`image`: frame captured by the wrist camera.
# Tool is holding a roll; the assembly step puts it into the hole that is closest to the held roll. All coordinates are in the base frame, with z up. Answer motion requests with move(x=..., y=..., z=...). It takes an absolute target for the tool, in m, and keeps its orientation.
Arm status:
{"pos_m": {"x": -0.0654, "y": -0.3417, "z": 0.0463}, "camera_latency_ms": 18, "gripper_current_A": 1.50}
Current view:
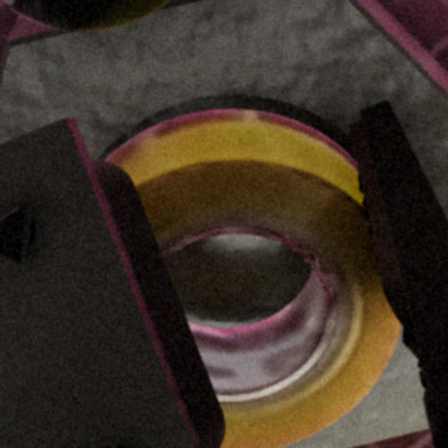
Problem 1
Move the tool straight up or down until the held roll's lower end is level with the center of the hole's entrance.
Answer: move(x=-0.0654, y=-0.3417, z=0.0410)
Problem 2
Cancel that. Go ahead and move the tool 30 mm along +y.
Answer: move(x=-0.0654, y=-0.3117, z=0.0463)
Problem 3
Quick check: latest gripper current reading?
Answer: 1.50 A
